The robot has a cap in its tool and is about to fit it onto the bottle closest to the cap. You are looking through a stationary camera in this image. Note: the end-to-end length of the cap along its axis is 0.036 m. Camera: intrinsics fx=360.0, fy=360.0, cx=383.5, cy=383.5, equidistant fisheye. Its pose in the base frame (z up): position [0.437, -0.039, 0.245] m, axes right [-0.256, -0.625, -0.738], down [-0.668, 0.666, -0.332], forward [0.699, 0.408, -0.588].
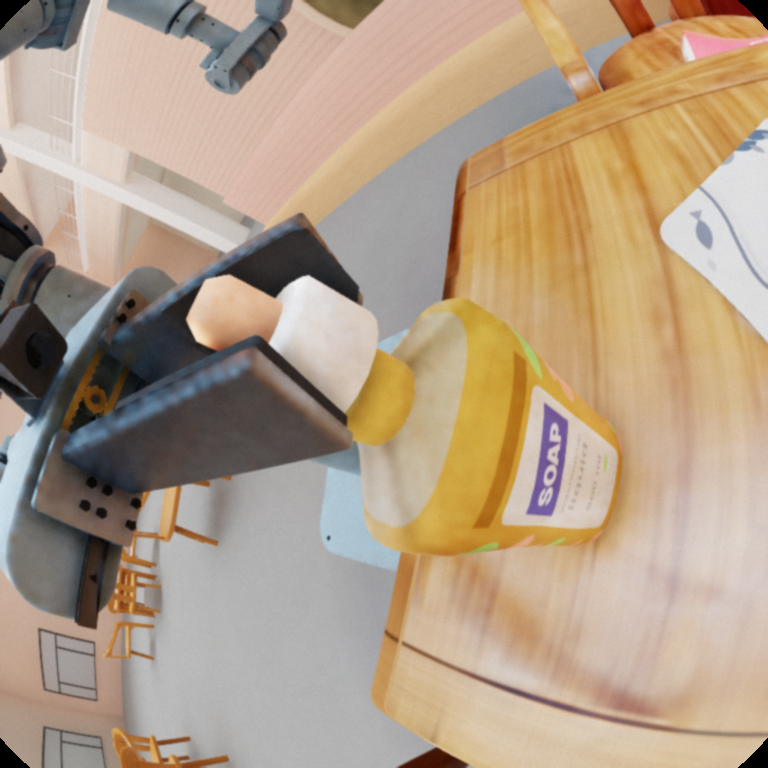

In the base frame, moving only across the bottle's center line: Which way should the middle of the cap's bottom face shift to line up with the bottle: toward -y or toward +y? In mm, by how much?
+y, 4.9 mm
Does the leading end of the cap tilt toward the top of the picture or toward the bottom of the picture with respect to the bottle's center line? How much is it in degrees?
down, 2°
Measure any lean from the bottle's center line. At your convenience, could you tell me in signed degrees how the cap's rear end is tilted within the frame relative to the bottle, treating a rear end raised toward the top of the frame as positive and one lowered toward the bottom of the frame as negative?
+2°
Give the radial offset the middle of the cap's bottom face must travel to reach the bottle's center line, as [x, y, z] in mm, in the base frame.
[1.7, 4.9, 0.0]
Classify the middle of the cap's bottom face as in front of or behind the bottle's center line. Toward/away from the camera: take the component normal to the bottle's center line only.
in front
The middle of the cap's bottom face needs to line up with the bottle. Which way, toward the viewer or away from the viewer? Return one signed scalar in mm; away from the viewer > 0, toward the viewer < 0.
4.0
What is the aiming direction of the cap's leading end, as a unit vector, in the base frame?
[-0.09, -0.01, -1.00]
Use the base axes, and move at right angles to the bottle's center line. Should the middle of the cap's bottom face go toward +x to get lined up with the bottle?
yes
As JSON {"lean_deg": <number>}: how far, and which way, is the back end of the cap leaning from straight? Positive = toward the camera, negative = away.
{"lean_deg": -5}
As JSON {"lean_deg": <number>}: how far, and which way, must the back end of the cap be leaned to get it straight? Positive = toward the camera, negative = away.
{"lean_deg": 5}
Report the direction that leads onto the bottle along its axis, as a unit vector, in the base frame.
[0.00, 0.00, -1.00]
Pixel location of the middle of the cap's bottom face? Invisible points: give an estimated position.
(336, 368)
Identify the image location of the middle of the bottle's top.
(336, 383)
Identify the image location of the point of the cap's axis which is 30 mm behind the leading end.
(221, 311)
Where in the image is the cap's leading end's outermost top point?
(364, 310)
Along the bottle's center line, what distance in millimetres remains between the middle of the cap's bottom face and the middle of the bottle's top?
3.8 mm
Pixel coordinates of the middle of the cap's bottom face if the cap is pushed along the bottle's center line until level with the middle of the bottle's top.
(349, 374)
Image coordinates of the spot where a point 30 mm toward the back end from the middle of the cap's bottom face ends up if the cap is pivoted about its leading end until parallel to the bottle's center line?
(219, 317)
